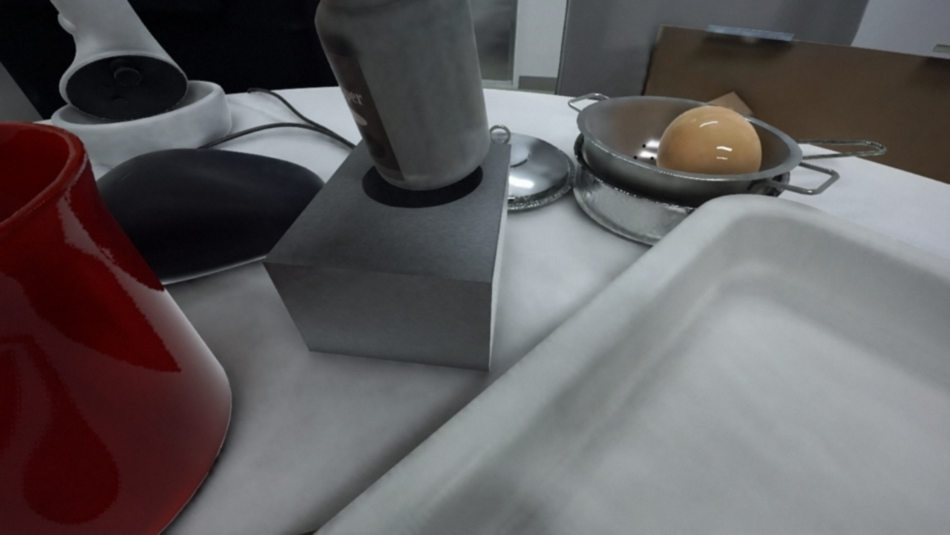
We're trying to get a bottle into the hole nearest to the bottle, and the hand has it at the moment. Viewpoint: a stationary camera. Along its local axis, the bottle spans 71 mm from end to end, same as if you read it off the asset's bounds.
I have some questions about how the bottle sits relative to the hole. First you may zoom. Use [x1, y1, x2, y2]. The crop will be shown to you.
[260, 0, 640, 380]
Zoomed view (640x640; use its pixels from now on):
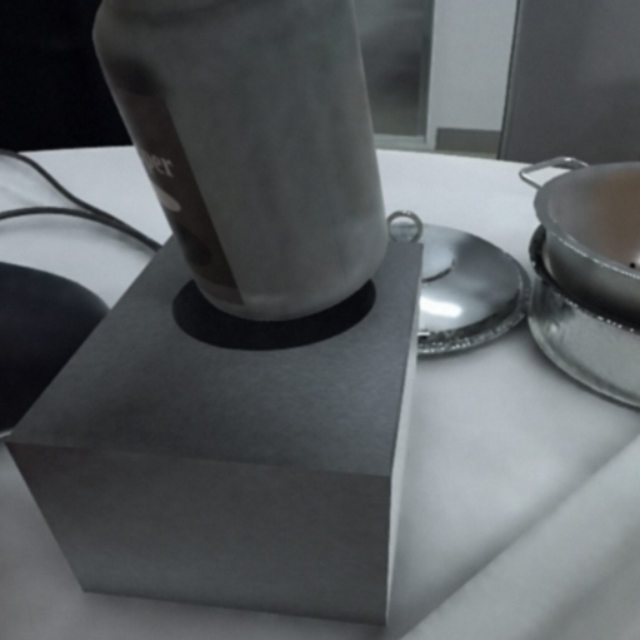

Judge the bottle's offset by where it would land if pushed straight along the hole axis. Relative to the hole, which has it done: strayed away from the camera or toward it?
away

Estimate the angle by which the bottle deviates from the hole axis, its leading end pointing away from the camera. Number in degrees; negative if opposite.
+13

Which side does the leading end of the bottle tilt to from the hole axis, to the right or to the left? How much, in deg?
9° right

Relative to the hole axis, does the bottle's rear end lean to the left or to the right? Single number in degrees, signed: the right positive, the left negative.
-9

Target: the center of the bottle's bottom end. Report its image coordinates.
[292, 256]

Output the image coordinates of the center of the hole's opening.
[275, 296]

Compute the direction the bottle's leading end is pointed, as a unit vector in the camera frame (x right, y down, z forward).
[0.13, 0.53, 0.84]

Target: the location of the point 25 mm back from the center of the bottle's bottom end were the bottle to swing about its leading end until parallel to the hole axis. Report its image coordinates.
[282, 137]

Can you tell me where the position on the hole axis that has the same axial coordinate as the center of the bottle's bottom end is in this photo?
[272, 272]

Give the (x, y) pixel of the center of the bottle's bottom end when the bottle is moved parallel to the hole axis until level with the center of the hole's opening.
[294, 280]
